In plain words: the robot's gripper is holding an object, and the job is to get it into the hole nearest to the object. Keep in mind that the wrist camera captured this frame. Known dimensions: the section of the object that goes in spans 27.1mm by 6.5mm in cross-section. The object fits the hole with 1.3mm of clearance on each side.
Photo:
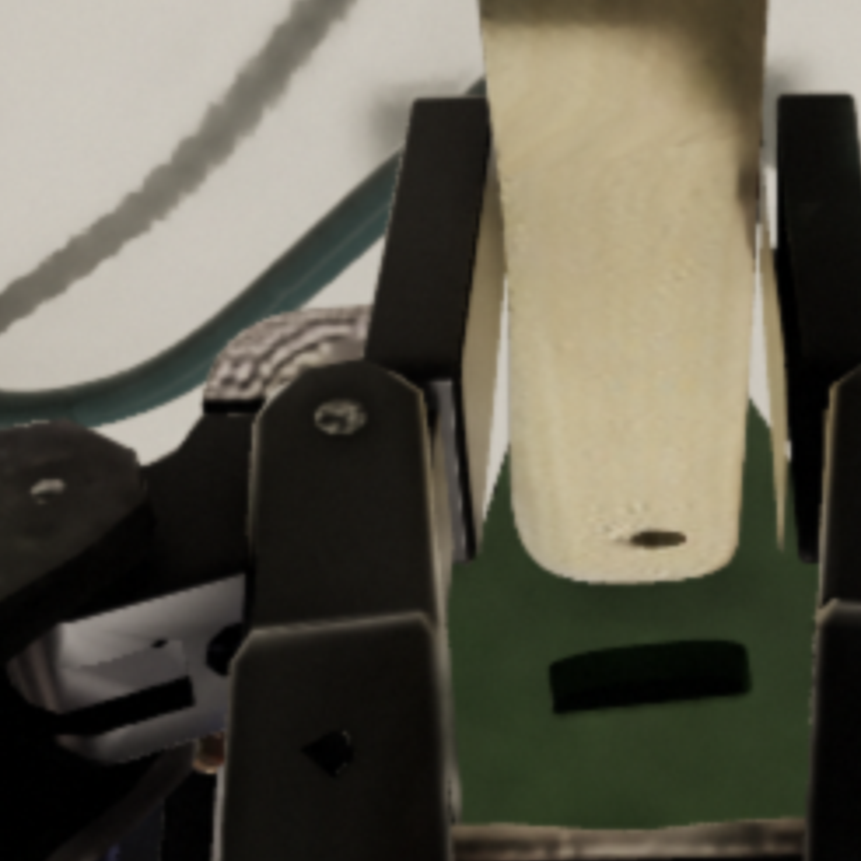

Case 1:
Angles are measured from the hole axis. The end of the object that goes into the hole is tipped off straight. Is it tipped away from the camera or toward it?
away
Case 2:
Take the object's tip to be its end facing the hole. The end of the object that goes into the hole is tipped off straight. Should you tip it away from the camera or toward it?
toward
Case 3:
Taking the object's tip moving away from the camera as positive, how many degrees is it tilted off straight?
7°
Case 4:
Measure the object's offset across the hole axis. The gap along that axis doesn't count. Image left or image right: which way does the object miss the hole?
Image left
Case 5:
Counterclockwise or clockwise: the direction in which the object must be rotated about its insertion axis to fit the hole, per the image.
counterclockwise
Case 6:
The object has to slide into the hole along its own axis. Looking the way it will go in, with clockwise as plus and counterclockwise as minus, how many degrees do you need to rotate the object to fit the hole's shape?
-5°
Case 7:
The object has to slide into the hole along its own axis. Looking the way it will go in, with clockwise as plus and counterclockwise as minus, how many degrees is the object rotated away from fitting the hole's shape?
+5°
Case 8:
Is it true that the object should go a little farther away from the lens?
No
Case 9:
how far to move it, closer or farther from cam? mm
closer, 2.5 mm
